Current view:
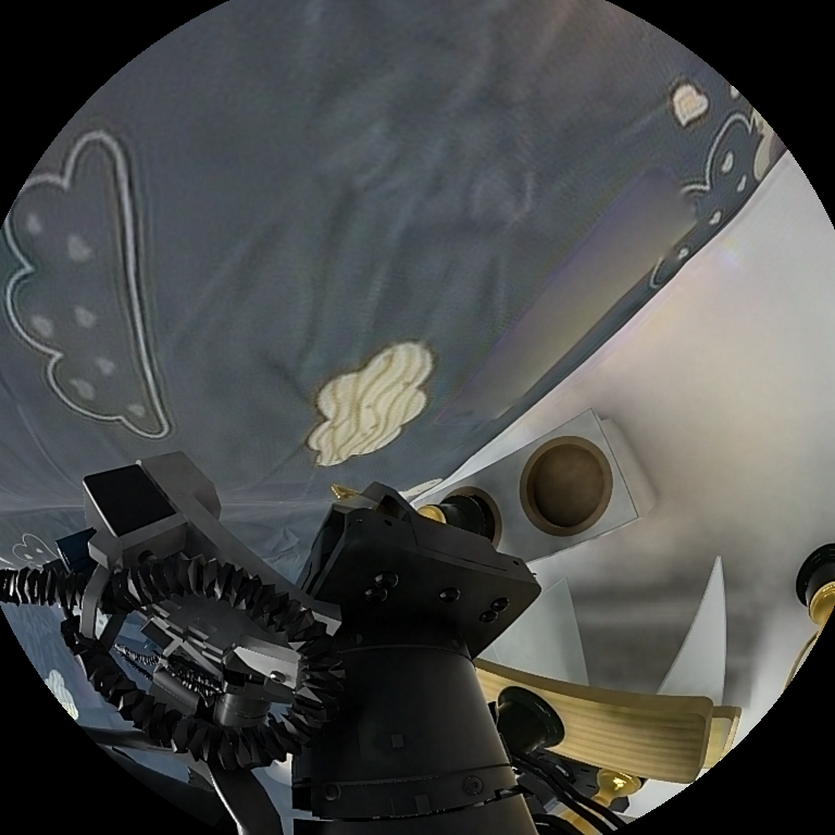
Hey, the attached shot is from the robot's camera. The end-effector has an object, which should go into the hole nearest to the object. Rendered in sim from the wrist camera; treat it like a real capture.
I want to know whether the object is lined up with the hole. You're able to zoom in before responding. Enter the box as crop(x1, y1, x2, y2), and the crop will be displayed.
crop(390, 450, 530, 590)
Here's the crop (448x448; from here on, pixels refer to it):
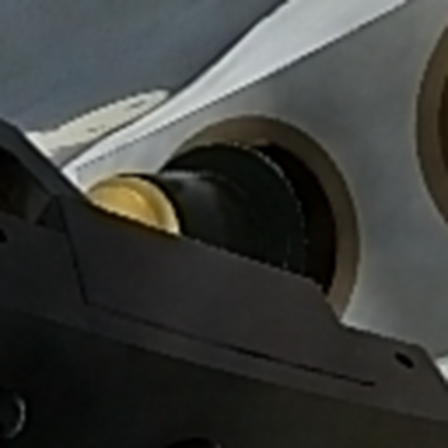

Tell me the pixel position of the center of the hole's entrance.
[238, 250]

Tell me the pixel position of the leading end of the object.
[214, 246]

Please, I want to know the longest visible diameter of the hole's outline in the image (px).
224

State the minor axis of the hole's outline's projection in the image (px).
185

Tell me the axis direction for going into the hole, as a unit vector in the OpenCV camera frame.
[0.70, 0.29, 0.65]

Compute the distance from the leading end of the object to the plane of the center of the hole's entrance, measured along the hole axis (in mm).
3.4

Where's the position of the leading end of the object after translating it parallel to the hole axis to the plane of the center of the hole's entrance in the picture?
[223, 246]

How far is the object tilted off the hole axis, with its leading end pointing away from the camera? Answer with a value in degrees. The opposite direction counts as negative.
1.7

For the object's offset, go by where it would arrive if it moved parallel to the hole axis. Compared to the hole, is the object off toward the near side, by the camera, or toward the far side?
Toward the far side, 4.2 mm.

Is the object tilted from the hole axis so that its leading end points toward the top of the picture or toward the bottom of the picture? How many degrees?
1.7° up
